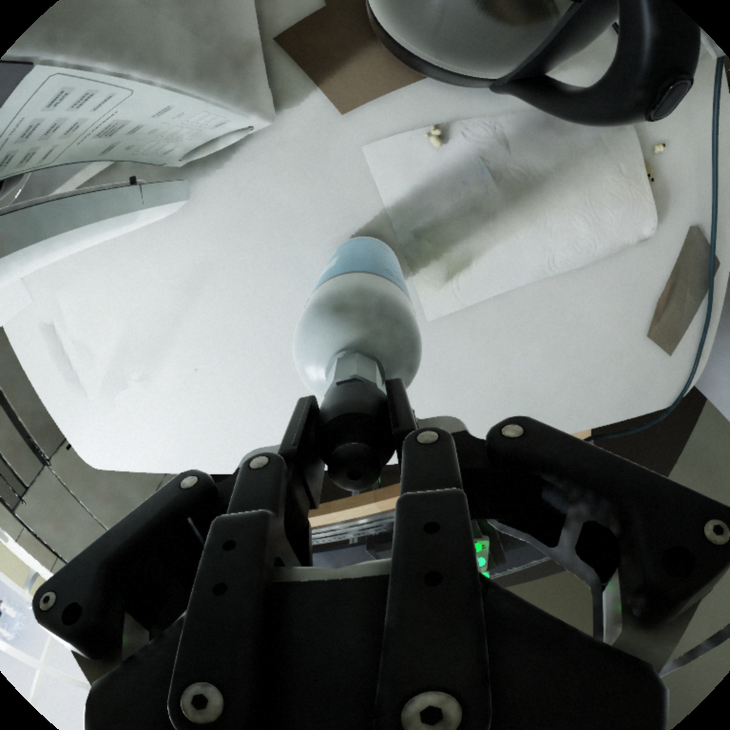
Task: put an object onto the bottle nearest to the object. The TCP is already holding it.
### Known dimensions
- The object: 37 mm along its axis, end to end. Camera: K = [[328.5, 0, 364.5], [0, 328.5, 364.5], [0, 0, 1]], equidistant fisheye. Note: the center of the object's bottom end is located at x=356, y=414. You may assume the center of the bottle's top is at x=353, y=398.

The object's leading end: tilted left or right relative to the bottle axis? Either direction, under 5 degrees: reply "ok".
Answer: ok
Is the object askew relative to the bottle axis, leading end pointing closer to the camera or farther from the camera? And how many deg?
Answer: farther, 12 degrees
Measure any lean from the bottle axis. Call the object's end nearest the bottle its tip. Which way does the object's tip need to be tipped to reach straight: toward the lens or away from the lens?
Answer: Toward the lens, by 12°.
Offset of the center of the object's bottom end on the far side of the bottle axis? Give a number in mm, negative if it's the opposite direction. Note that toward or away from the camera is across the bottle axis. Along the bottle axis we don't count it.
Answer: 2.7
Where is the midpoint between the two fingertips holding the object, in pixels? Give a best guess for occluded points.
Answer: x=355, y=412
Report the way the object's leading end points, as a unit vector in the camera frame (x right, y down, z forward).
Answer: [-0.01, -0.32, 0.95]
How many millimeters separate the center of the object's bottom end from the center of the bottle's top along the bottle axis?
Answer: 5.8 mm
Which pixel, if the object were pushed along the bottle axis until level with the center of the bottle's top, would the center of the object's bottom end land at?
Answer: x=357, y=404
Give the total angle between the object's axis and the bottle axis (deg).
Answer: 12 degrees
